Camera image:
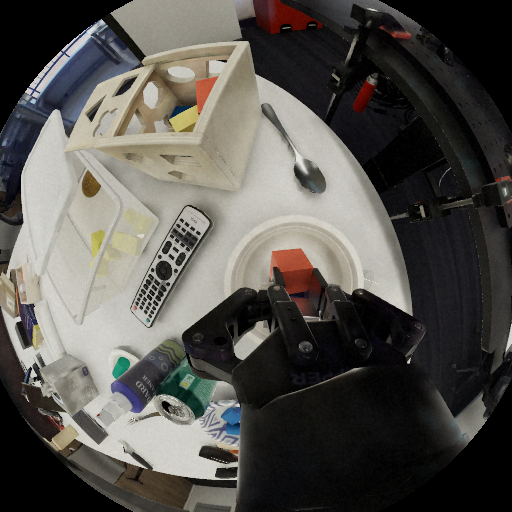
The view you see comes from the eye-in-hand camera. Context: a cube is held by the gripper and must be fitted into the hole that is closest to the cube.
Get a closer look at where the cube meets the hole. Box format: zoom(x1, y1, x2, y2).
zoom(240, 250, 340, 350)
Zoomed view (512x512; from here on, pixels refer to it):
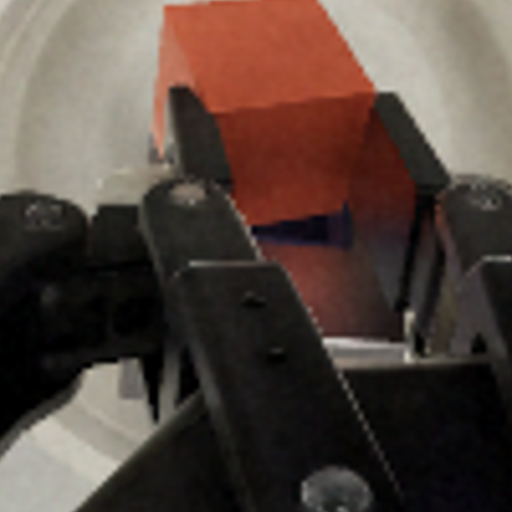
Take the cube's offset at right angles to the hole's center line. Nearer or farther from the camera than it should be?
nearer
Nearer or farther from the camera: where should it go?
farther
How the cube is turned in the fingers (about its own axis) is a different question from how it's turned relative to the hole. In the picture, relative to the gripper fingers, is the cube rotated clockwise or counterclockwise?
It's rotated counterclockwise.
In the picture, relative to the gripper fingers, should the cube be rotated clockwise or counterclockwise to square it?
It should be rotated clockwise.
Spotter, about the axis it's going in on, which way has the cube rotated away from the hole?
Counterclockwise
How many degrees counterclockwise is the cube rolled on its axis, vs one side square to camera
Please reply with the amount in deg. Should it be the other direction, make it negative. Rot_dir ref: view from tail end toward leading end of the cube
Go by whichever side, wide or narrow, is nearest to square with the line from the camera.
26
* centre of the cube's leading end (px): (244, 168)
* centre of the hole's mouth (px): (263, 180)
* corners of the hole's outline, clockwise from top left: (190, 123), (336, 136), (344, 243), (180, 229)
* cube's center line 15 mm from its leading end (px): (254, 107)
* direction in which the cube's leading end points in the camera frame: [-0.02, 0.81, 0.59]
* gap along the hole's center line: 5 mm
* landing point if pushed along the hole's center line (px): (241, 185)
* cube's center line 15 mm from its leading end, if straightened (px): (253, 106)
